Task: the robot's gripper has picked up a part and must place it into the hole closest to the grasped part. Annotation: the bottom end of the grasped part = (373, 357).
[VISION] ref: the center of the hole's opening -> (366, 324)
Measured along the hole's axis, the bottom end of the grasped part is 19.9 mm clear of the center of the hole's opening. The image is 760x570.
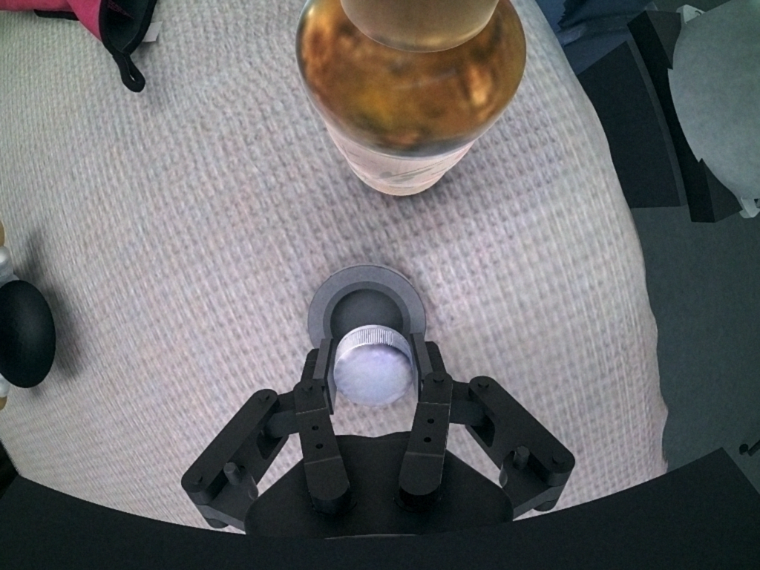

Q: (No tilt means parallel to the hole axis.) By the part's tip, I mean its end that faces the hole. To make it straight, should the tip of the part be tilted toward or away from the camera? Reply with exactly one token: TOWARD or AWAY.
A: AWAY
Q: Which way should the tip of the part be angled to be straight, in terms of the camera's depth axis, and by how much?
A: Away from the camera, 13°
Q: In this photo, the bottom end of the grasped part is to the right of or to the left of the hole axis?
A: right
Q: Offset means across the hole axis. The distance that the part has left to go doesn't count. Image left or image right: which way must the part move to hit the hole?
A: Image left
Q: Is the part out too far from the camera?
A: Yes
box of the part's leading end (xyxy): [336, 324, 411, 387]
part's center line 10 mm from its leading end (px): (373, 368)
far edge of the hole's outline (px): (364, 359)
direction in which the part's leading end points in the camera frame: [-0.01, -0.37, 0.93]
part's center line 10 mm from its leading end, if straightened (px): (373, 364)
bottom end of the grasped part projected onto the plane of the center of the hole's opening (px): (374, 346)
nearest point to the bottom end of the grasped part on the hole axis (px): (365, 334)
